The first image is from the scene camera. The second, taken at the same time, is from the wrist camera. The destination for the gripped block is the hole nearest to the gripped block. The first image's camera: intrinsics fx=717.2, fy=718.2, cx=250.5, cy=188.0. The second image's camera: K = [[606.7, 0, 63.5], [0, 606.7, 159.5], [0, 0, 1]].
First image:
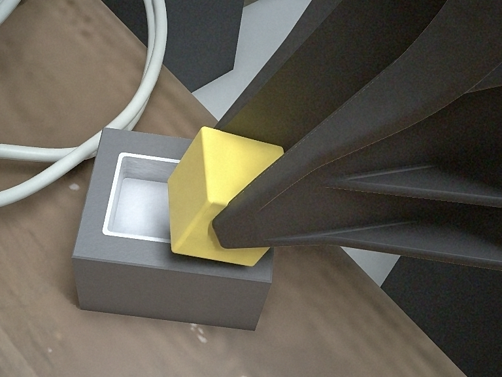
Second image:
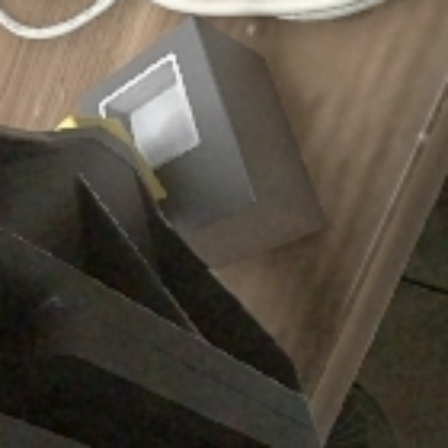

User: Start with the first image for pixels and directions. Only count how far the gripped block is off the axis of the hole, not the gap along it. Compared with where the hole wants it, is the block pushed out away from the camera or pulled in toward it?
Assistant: Pulled in

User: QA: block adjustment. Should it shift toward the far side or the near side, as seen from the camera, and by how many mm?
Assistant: Far side, 11.7 mm

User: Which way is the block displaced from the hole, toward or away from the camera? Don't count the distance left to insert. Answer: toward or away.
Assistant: toward

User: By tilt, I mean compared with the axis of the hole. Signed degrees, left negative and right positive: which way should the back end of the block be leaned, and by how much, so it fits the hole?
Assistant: -20°

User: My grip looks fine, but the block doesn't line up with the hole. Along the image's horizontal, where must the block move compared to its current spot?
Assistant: To the left of it.

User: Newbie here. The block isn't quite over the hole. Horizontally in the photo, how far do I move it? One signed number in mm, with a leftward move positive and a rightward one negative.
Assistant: +14.8 mm

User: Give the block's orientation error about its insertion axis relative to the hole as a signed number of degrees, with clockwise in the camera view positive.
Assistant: -9°

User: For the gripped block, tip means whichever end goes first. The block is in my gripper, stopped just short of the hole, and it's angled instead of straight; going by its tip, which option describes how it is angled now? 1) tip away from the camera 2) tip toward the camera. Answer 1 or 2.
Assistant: 2

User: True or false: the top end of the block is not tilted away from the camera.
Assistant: False
